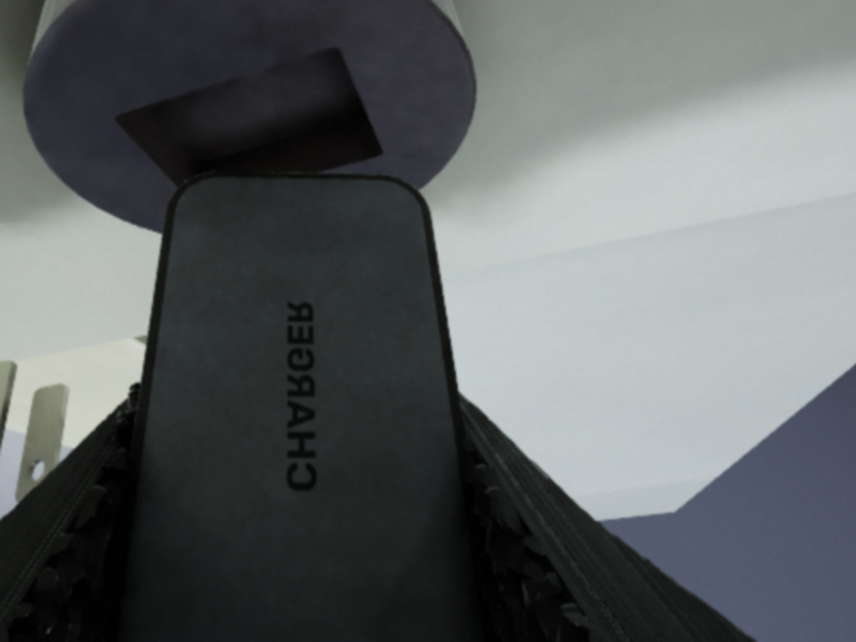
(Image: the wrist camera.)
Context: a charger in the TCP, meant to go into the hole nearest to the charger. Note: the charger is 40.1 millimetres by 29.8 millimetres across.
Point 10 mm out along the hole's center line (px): (257, 179)
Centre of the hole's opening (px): (256, 137)
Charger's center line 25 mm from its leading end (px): (296, 361)
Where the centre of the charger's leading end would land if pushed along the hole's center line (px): (288, 134)

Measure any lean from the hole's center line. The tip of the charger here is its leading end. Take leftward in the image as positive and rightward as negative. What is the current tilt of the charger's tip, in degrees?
-4°

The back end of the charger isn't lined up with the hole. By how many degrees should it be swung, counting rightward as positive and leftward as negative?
+4°

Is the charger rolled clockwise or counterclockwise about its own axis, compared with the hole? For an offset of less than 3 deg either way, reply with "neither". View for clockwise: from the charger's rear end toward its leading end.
Clockwise

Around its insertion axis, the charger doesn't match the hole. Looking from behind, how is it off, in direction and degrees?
Clockwise by 22°

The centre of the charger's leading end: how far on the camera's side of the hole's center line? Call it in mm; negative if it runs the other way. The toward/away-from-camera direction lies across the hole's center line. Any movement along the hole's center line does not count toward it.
0.0
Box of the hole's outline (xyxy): [111, 44, 384, 205]
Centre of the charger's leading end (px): (295, 219)
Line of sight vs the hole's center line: 51 deg
